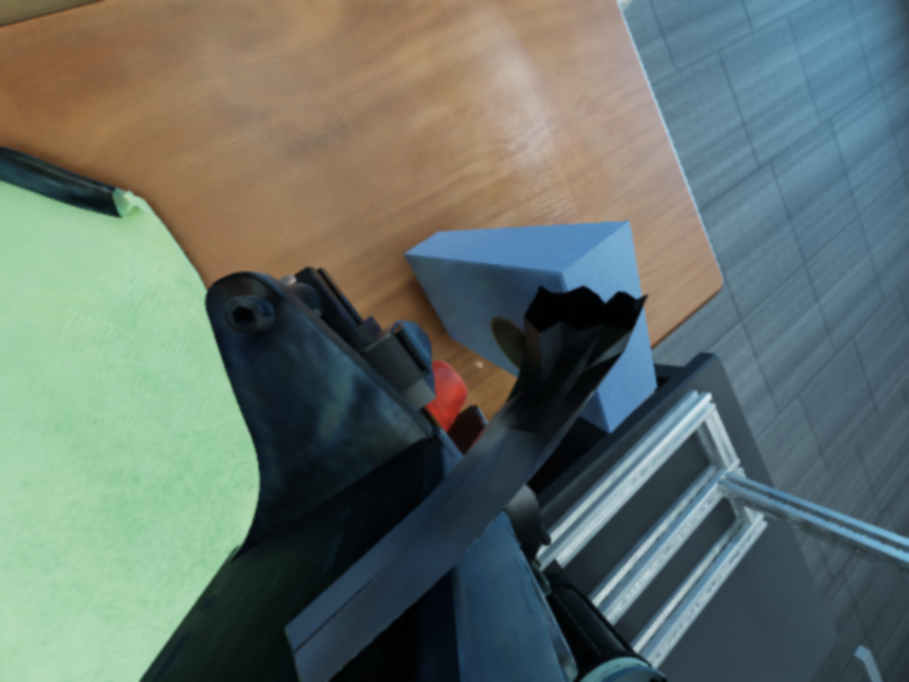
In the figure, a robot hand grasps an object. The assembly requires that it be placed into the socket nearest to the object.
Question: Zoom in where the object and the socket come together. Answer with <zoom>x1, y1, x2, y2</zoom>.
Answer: <zoom>420, 250, 610, 440</zoom>
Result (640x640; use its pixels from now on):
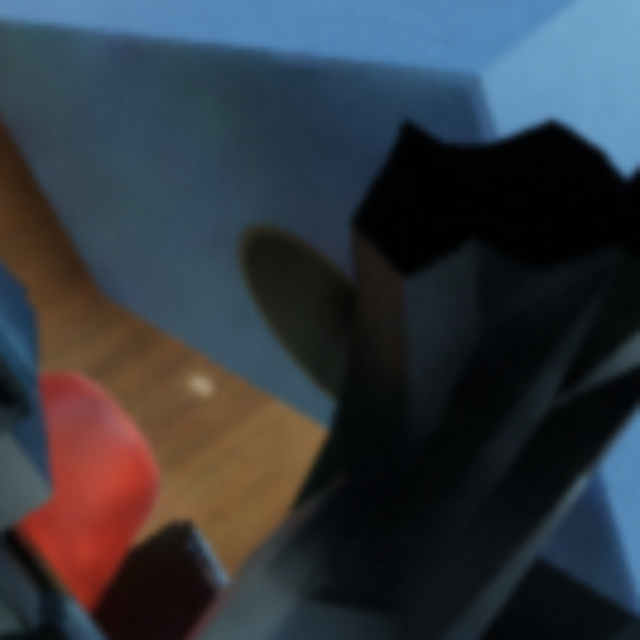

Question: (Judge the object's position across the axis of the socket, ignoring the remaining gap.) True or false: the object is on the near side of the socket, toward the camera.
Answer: True

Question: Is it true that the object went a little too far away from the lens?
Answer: No

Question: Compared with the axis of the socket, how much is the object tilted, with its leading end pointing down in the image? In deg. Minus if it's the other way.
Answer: -1

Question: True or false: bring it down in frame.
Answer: True

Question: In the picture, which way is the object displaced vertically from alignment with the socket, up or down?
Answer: Up

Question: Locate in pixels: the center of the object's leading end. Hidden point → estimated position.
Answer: (123, 420)

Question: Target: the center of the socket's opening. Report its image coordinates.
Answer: (326, 333)

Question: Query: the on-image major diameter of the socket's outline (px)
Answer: 246 px

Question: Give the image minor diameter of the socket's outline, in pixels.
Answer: 89 px

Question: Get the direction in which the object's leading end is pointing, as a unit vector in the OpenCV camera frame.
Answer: [0.77, -0.59, 0.24]

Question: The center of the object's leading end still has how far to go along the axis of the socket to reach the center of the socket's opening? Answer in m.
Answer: 0.0262 m

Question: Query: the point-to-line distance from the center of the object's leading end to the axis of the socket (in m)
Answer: 0.0091 m
